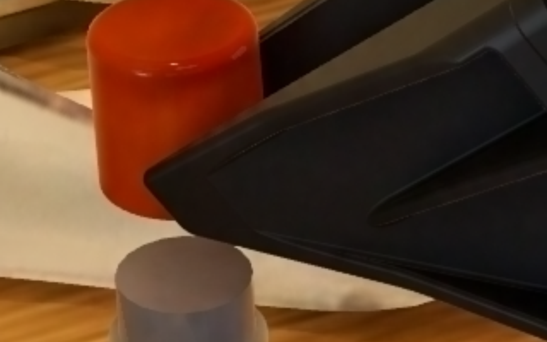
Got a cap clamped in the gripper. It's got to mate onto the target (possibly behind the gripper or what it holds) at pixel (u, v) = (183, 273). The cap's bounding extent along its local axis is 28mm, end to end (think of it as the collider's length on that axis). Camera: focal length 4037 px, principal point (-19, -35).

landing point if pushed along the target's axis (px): (189, 261)
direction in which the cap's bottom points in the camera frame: [0.09, 0.88, 0.47]
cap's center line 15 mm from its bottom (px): (178, 93)
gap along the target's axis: 16.0 mm
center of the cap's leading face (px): (184, 176)
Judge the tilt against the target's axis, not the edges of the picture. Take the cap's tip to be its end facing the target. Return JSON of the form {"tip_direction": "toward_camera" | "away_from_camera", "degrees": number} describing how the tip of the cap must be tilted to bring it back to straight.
{"tip_direction": "away_from_camera", "degrees": 2}
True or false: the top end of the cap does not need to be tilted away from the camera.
True
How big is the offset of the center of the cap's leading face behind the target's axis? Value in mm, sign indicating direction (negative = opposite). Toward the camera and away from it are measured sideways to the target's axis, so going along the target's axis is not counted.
3.5
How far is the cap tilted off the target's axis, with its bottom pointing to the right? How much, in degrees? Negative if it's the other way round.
1
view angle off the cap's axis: 59 deg
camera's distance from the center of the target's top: 64.2 cm
